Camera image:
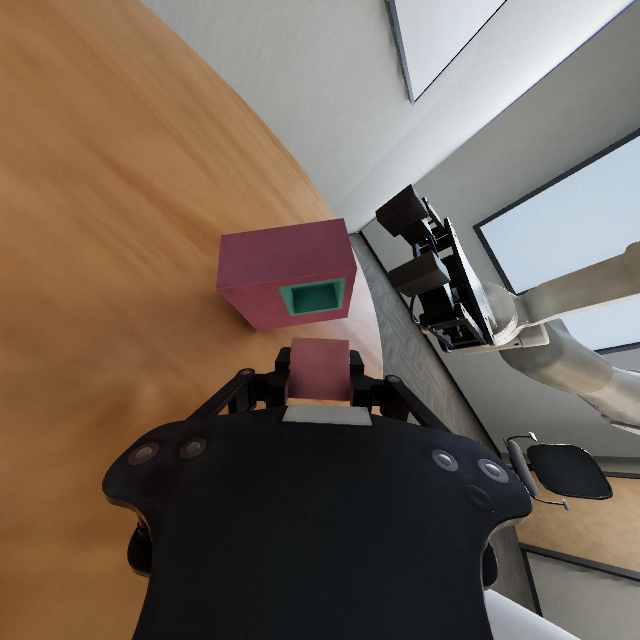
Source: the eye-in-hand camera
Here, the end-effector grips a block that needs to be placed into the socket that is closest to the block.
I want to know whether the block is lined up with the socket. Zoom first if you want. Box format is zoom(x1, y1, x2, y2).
zoom(230, 240, 420, 430)
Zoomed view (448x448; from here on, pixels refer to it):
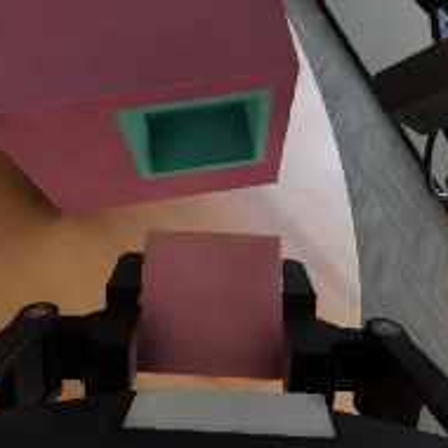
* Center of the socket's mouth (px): (199,140)
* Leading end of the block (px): (212,251)
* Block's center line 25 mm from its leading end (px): (207,356)
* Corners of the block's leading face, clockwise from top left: (146,227), (281,234), (264,269), (157,264)
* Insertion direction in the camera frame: [-0.14, -0.90, 0.41]
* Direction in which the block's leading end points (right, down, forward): [0.04, -0.91, 0.42]
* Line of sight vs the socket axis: 60 degrees
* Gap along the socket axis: 30.8 mm
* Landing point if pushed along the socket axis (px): (197,145)
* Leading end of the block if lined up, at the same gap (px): (215,247)
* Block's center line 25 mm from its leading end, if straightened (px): (227,355)

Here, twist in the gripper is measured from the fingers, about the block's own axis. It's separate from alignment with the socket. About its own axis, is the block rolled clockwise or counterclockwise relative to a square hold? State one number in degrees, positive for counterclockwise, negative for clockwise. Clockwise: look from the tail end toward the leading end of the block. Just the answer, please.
0

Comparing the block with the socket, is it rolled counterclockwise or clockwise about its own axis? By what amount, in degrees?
Clockwise, 4 degrees

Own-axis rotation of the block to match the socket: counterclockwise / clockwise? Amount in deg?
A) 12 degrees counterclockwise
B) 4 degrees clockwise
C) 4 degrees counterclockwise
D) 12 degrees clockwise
C

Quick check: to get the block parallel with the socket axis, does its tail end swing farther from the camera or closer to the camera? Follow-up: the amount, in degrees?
Farther, 1 degree

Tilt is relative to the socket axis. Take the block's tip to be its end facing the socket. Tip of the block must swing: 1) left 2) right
1

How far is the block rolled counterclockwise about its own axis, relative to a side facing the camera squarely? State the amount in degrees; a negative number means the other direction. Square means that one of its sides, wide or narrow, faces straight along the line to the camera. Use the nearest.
-1

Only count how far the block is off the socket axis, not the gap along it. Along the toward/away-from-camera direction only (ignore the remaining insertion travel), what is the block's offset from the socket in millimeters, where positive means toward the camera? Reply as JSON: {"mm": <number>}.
{"mm": -2.9}

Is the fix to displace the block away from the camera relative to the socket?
No
